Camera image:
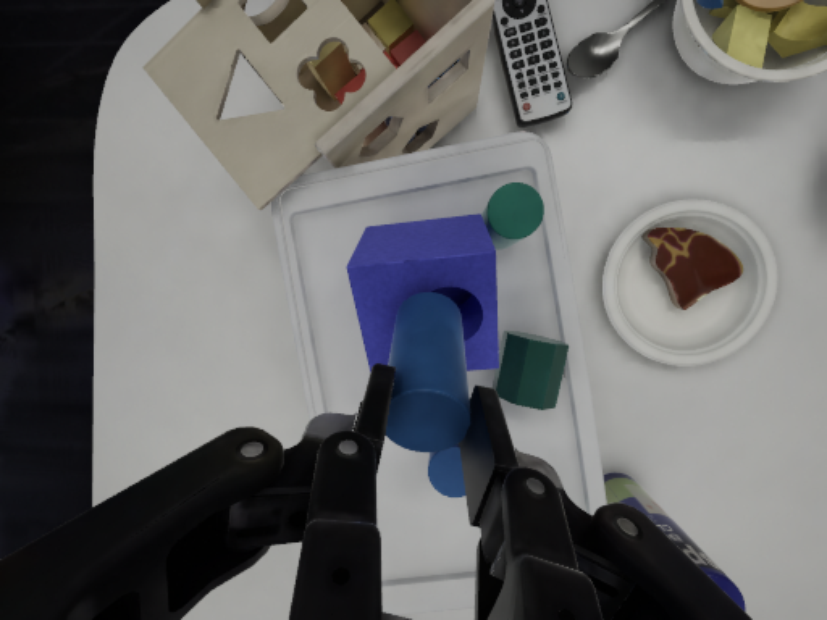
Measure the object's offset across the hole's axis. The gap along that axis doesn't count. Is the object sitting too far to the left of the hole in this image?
Yes
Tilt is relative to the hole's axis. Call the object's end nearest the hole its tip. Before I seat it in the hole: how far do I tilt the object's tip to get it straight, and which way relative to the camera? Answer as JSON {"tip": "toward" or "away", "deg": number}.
{"tip": "away", "deg": 3}
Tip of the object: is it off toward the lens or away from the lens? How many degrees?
Toward the lens, 3°
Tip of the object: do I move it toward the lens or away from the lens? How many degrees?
Away from the lens, 3°
